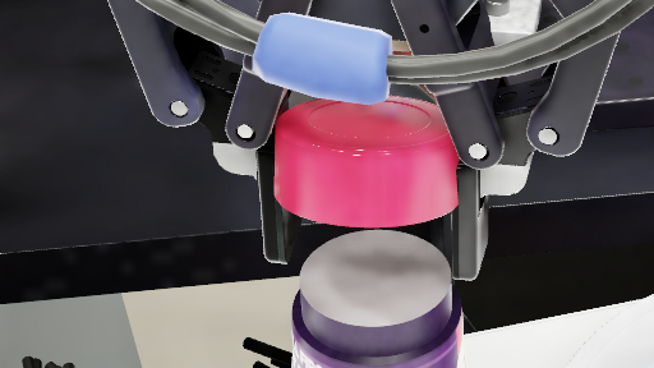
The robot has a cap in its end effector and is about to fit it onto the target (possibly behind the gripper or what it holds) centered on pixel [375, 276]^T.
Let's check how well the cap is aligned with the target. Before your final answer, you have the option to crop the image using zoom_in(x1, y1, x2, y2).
zoom_in(190, 38, 520, 368)
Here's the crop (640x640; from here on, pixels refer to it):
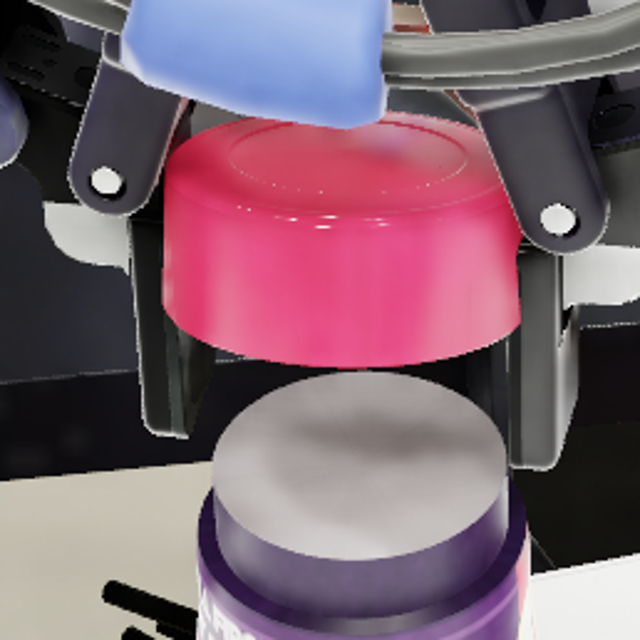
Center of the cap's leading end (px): (345, 302)
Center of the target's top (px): (359, 462)
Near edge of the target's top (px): (363, 559)
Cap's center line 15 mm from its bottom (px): (347, 199)
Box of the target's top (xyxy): [214, 372, 504, 557]
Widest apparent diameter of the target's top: 292 px
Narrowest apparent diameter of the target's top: 185 px
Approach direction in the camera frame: [0.05, 0.80, 0.59]
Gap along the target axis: 0.0271 m
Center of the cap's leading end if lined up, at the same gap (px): (352, 310)
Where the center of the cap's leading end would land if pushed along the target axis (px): (352, 453)

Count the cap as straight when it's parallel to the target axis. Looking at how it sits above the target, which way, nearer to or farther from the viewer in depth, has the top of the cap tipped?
Away from the viewer

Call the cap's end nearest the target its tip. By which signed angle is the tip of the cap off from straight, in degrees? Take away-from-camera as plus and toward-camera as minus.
-16°

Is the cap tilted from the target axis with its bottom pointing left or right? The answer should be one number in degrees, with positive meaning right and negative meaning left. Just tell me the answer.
-3

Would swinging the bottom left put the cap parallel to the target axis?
No

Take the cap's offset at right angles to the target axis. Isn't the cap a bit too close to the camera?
No

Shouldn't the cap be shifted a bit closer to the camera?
Yes
